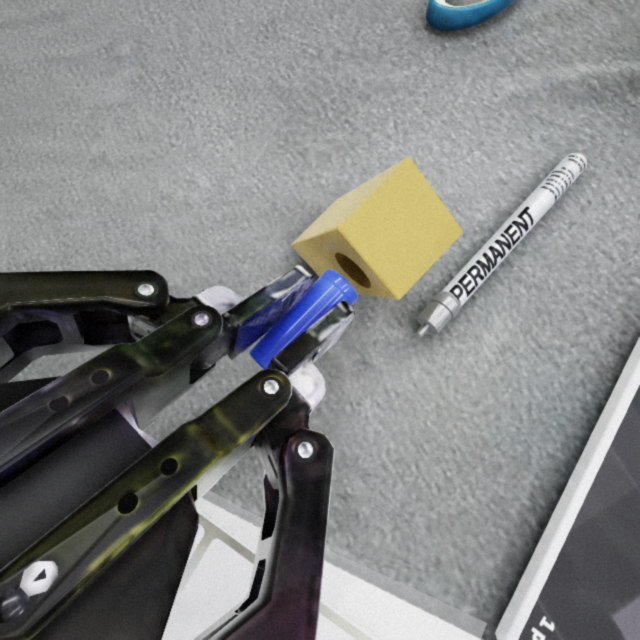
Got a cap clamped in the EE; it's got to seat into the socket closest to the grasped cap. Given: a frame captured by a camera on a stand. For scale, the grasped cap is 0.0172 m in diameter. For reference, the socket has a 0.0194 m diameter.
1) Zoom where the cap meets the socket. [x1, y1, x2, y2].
[200, 210, 400, 410]
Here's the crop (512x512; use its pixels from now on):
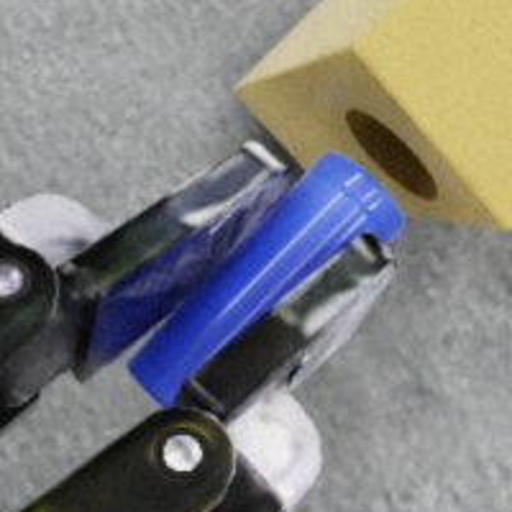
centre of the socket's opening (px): (391, 155)
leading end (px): (366, 188)
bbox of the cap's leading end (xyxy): [325, 147, 407, 226]
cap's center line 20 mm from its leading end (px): (278, 280)
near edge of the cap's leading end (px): (376, 177)
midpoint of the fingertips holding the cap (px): (304, 244)
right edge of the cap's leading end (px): (405, 226)
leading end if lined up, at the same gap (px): (364, 182)
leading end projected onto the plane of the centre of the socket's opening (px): (392, 161)
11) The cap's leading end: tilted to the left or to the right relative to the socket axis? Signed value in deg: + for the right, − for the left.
-0.4
